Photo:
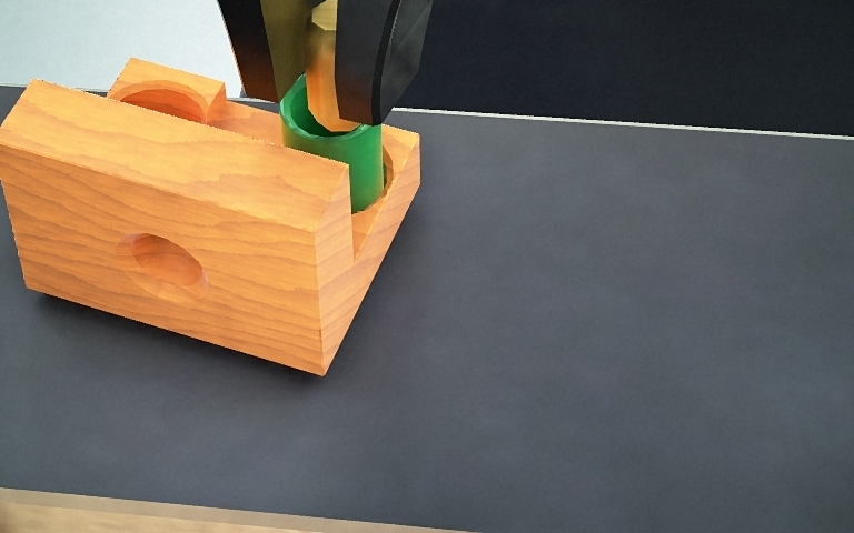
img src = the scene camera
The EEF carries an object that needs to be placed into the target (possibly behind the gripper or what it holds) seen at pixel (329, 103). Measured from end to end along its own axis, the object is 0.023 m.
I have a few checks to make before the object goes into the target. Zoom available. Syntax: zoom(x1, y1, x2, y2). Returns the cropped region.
zoom(200, 0, 480, 280)
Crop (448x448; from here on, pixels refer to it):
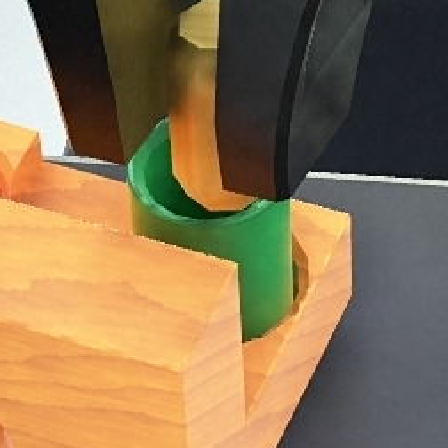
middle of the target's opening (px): [206, 165]
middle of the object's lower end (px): [226, 186]
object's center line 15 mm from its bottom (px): [219, 81]
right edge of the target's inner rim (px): [276, 161]
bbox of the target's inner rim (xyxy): [137, 115, 276, 216]
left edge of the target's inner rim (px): [137, 169]
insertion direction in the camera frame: [0.01, 0.63, 0.77]
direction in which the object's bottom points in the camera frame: [0.02, 0.69, 0.72]
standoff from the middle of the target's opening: 2.5 mm
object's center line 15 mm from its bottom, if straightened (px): [221, 89]
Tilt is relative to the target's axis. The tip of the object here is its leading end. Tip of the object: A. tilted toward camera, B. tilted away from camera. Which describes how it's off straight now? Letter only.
A
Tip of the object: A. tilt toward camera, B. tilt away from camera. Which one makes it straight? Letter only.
B
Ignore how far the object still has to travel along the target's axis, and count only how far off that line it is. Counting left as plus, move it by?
2.0 mm
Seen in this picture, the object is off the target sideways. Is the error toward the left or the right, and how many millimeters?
Toward the right, 2.0 mm
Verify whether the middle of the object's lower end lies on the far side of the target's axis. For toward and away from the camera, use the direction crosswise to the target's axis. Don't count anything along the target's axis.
no
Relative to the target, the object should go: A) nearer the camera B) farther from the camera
B
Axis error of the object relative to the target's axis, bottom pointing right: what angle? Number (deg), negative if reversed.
0
